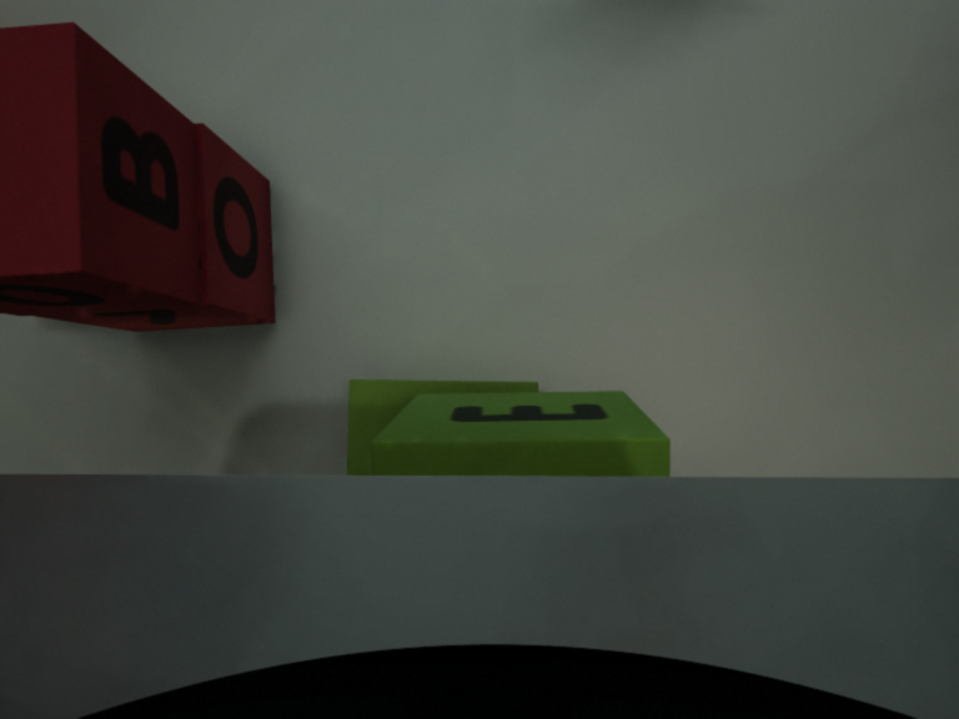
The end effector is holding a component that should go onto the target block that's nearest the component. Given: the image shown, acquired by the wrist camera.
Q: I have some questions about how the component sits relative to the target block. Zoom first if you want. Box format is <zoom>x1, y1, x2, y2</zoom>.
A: <zoom>270, 150, 790, 670</zoom>
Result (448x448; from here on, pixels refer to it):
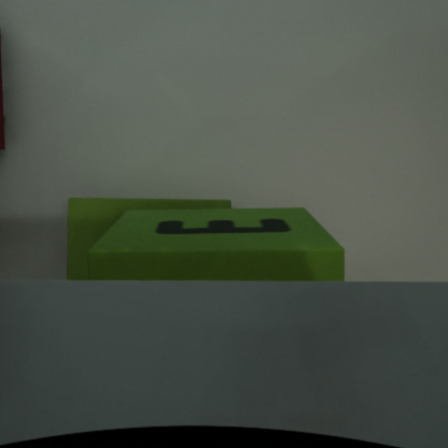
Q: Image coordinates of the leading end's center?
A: (216, 295)
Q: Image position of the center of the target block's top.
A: (147, 280)
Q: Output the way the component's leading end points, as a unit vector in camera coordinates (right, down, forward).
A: [0.06, -0.11, 0.99]
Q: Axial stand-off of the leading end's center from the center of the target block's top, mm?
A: Unclear when looking along the axis: roughly 0 to 12 mm. A side view would settle it.
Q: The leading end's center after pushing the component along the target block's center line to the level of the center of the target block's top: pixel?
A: (216, 290)
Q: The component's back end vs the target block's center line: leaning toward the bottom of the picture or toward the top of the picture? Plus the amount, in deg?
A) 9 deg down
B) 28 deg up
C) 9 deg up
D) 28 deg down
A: A
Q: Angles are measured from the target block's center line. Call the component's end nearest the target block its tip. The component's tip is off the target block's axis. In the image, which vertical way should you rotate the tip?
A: Down
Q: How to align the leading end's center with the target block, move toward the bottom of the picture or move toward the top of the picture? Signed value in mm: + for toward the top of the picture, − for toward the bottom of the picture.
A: +2.8
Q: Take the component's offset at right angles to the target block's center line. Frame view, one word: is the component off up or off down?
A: down
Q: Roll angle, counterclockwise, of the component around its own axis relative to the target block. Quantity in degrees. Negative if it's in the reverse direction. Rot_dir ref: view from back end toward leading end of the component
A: +2
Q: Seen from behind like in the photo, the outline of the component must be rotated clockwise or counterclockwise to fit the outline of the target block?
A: clockwise
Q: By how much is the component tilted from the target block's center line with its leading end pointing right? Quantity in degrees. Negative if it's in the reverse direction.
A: +1
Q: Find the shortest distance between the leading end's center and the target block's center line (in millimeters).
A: 20.5
